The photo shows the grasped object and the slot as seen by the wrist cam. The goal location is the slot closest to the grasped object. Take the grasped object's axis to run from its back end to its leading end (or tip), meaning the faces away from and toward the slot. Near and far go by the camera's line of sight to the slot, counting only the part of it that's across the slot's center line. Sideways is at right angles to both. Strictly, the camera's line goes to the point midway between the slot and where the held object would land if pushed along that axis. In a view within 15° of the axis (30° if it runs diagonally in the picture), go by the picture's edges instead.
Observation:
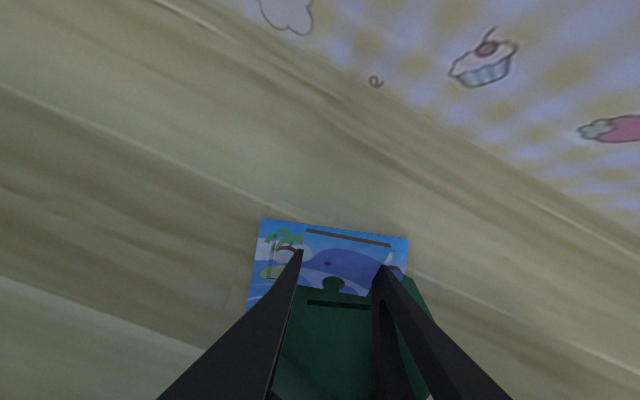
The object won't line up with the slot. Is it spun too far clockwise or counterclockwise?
It's spun 6° too far clockwise.
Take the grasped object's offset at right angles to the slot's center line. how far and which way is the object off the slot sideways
20.0 mm left
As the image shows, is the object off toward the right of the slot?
No
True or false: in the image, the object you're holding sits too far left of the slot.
True
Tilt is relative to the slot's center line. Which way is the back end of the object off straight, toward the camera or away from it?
Toward the camera, by 4°.
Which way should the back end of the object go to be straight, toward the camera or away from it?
Away from the camera, by 4°.
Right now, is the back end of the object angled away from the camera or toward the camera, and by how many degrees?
Toward the camera, 4 degrees
